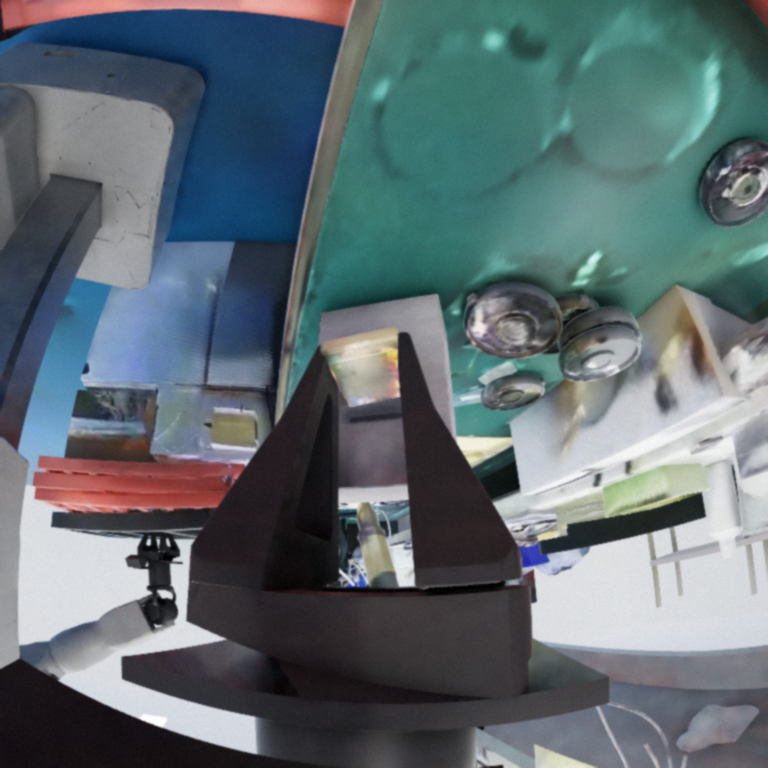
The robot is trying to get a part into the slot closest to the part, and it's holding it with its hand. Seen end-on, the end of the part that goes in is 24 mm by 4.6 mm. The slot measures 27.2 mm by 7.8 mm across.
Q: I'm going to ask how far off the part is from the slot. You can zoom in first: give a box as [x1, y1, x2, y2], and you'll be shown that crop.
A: [280, 270, 470, 460]
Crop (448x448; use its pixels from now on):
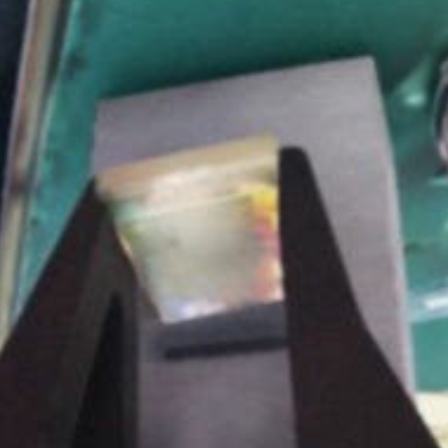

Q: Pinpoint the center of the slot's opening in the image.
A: [216, 333]

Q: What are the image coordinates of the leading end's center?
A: [236, 299]

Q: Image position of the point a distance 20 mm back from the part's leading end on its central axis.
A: [207, 223]

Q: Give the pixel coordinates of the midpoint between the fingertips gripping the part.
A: [201, 183]

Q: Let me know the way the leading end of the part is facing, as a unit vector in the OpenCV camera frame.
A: [0.19, 0.55, 0.81]

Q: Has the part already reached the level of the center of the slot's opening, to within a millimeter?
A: No

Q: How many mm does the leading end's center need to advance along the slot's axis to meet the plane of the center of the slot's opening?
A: 6.7 mm

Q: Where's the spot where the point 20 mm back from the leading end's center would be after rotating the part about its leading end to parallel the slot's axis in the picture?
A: [199, 242]

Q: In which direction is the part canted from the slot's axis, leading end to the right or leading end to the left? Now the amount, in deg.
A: 2.7° left

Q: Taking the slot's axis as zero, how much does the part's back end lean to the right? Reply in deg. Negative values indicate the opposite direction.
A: +2.7

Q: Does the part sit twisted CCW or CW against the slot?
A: It sits twisted 7.3° CCW.

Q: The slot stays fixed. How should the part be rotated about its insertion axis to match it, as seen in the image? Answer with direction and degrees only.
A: clockwise 7.3 degrees

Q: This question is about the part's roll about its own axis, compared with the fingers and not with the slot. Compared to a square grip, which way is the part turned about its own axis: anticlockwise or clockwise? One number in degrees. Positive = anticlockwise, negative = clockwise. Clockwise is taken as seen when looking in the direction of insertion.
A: +6.5

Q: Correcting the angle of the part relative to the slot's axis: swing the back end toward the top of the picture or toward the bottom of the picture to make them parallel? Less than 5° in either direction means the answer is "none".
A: Down

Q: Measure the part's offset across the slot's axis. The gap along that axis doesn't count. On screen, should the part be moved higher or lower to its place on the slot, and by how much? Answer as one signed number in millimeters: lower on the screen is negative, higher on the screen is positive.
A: -2.7 mm

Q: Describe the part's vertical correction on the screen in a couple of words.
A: Move it down
